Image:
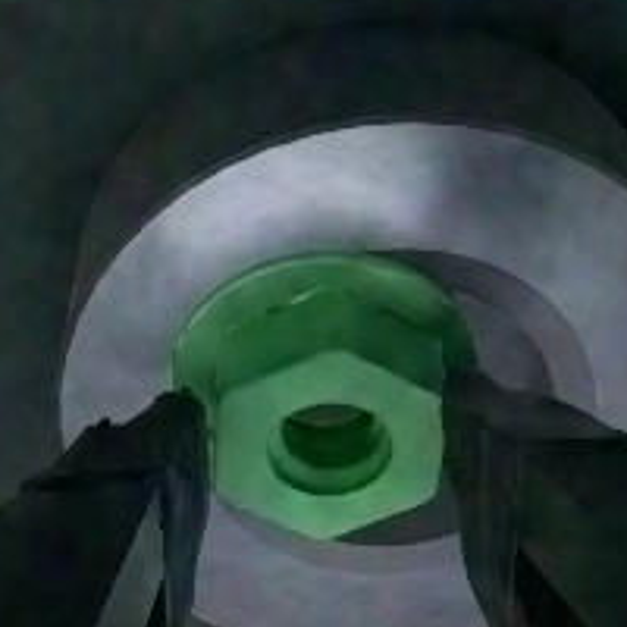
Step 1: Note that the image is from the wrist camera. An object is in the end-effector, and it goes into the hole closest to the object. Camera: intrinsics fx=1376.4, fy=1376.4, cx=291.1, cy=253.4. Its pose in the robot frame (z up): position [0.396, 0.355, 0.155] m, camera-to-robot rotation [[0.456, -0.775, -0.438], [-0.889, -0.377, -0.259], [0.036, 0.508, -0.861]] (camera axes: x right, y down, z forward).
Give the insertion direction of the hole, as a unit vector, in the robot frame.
[0.00, 0.00, -1.00]
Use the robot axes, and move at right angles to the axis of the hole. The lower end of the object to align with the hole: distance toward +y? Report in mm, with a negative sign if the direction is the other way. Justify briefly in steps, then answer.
Move to the right ≈ 7.1 mm, along [0.57, -0.82, 0.00]
Move away from the viewer ≈ 9.7 mm, along [-0.82, -0.57, 0.00]
y: 7.1 × -0.82 + 9.7 × -0.57 = -11.4 mm
=> -11.4
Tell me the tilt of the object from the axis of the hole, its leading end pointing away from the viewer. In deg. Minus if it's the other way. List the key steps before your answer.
Leading end at [323, 374]
10 mm back along its center line: [328, 435]
If it were straight, that would be at [329, 429]
The difference has a component of 5.3 px away from the viewer
At about 7.53 px/mm, that's 5.3 / 7.53 = 0.7 mm
Its tail end leans asin(0.7 / 10) = 4° that way, so its leading end points toward the viewer
=> -4
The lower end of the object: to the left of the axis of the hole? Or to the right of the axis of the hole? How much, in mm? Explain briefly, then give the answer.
Leading end at [323, 374], hole at [393, 423]
Gap along the axis ≈ 2.0 mm
Pushed straight in, it lands at [322, 364]
Its miss has a component of 62.1 px to the left
Scale that way ≈ 8.73 px/mm
Offset = 62.1 / 8.73 = 7.1 mm
=> 7.1 mm left
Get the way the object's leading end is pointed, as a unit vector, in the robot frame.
[0.07, 0.03, -1.00]
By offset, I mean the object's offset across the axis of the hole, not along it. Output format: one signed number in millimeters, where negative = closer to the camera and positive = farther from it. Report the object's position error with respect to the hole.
-9.7
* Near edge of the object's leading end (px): [305, 248]
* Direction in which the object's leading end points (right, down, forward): [-0.03, -0.57, 0.82]
